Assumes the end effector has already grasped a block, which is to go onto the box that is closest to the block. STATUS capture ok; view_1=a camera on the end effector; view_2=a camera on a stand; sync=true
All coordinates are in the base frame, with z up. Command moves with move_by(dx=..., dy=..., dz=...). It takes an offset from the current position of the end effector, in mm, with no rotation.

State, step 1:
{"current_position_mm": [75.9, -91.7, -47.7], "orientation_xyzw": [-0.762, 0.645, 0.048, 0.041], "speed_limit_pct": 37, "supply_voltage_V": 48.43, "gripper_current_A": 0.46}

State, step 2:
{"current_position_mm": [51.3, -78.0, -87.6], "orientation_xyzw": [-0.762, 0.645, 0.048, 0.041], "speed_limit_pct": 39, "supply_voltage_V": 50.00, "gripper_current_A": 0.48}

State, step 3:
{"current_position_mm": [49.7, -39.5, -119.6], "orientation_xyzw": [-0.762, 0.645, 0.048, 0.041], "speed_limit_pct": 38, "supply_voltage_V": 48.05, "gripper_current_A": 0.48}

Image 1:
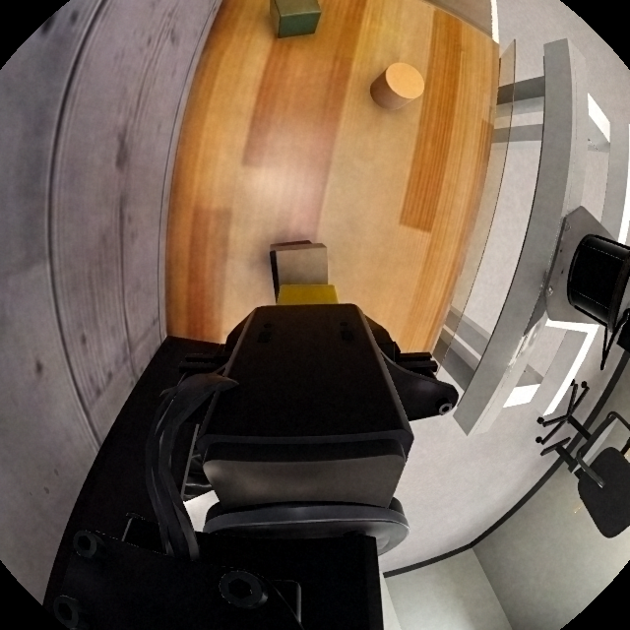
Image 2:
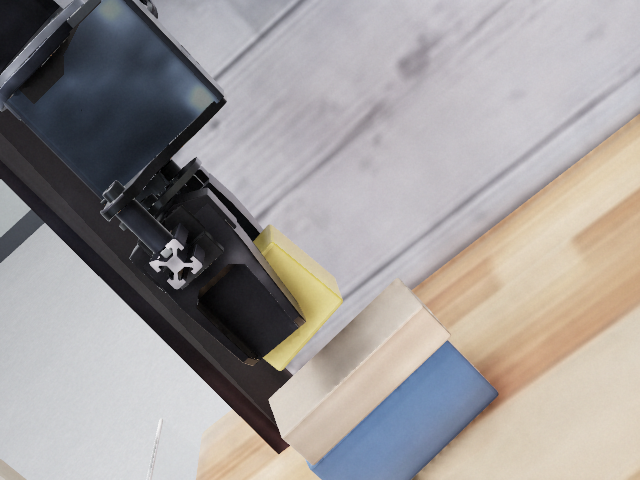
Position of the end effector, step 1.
[75.9, -91.7, -47.7]
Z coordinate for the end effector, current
-119.6 mm
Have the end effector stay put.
move_by(dx=0.0, dy=0.0, dz=0.0)
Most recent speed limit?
38%
